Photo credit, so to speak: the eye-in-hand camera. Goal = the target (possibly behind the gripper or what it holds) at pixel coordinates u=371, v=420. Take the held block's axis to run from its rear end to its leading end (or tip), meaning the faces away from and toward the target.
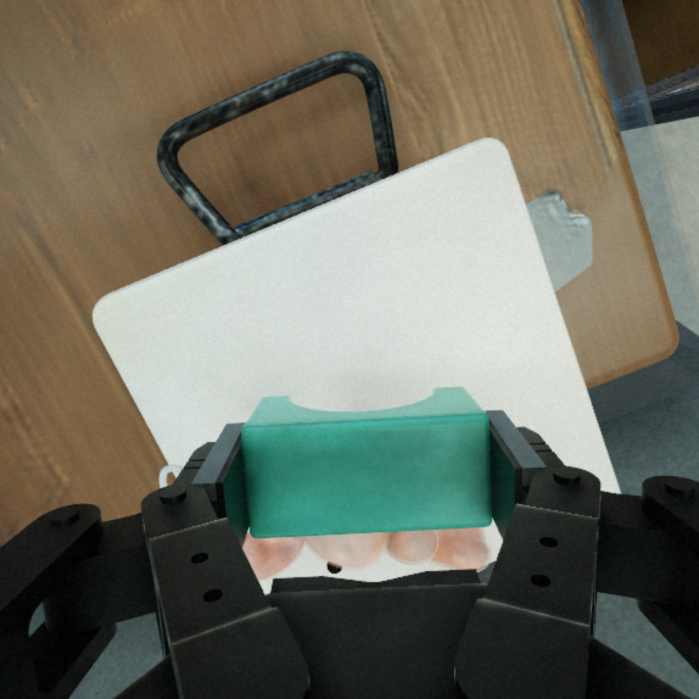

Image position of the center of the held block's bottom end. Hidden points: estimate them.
[364, 438]
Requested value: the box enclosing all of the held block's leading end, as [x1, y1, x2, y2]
[259, 384, 467, 490]
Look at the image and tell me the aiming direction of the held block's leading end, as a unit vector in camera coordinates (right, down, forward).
[0.00, -0.12, 0.99]
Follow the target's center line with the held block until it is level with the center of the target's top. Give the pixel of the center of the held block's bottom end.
[361, 397]
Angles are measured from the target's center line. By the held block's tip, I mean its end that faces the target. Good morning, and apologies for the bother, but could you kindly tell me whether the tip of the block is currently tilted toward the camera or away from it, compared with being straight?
Away
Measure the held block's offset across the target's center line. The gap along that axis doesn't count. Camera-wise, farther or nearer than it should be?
Nearer
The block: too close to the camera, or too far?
Too close
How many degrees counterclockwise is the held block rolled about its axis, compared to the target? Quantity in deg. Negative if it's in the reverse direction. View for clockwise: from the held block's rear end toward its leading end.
-19
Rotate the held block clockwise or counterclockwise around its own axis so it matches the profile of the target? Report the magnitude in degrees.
Counterclockwise, 19°
